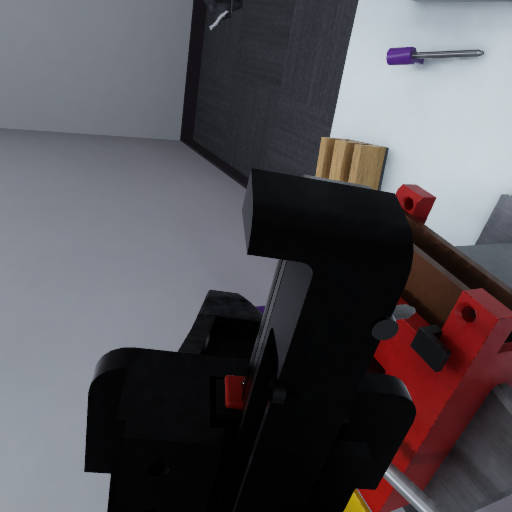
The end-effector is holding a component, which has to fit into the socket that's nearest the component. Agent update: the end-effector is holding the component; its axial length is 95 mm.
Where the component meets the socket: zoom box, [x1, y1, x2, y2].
[360, 230, 510, 380]
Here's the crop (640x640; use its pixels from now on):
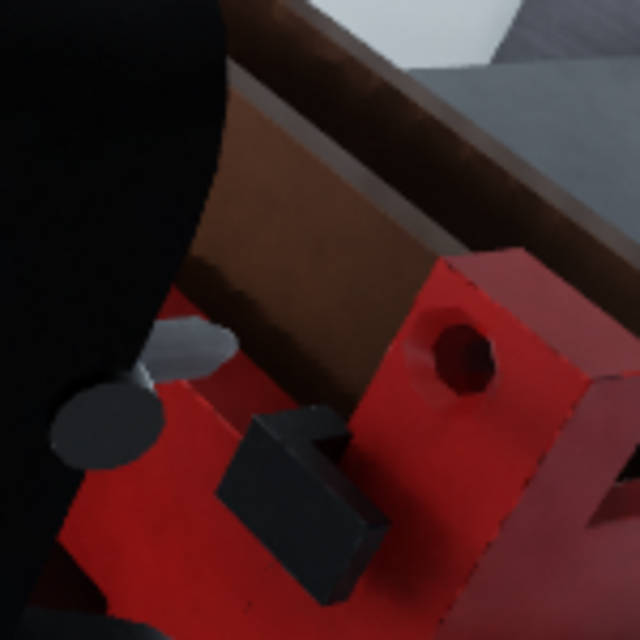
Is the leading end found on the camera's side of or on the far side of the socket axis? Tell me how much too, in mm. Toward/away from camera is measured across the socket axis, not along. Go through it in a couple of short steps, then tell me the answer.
Leading end at (231,342), socket at (450,361)
Gap along the axis ≈ 28.2 mm
Pushed straight in, it lands at (423,315)
Its miss has a component of 16.8 px away from the camera
Scale that way ≈ 7.87 px/mm
Offset = 16.8 / 7.87 = 2.1 mm
So: Far side, 2.1 mm
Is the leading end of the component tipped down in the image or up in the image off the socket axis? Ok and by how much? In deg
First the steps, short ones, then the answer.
Leading end at (231,342)
10 mm back along its center line: (155,352)
If it were straight, that would be at (156,353)
The difference has a component of 1.3 px up in the image
At about 10.37 px/mm, that's 1.3 / 10.37 = 0.1 mm
Its back end leans asin(0.1 / 10) = 1° that way, so its leading end points down in the image
So: Down, 1°
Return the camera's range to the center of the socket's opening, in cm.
23.3 cm
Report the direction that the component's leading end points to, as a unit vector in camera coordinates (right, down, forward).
[0.89, -0.04, 0.45]
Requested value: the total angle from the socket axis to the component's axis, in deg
1°
